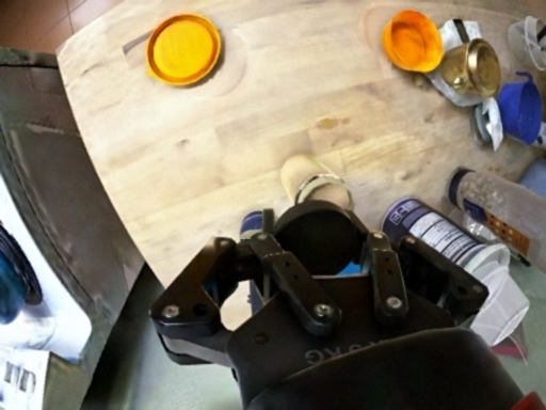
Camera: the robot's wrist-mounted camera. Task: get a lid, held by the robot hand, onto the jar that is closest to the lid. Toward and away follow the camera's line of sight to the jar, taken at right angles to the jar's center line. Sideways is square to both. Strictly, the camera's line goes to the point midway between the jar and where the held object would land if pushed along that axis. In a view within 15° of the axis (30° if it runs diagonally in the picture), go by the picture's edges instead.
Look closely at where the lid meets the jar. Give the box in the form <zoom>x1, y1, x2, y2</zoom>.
<zoom>210, 130, 400, 320</zoom>
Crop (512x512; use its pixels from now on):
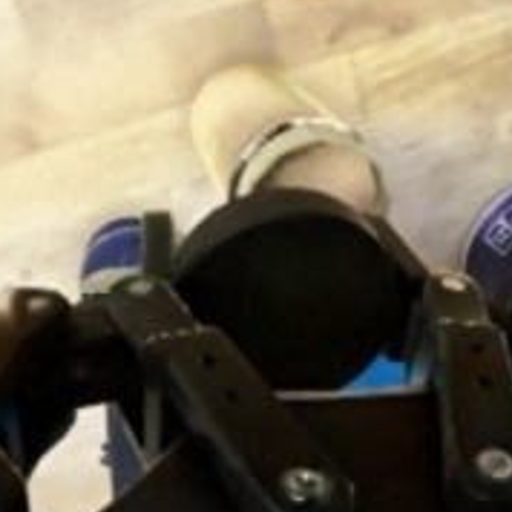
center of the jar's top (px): x=318, y=210
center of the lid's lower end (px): x=278, y=289
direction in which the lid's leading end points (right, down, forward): [-0.02, -0.40, 0.92]
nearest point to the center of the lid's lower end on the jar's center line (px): x=366, y=277
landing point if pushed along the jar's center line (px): x=244, y=218
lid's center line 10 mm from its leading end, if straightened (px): x=289, y=313
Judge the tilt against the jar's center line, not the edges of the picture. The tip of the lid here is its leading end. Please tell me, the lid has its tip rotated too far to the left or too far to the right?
Too far to the right.
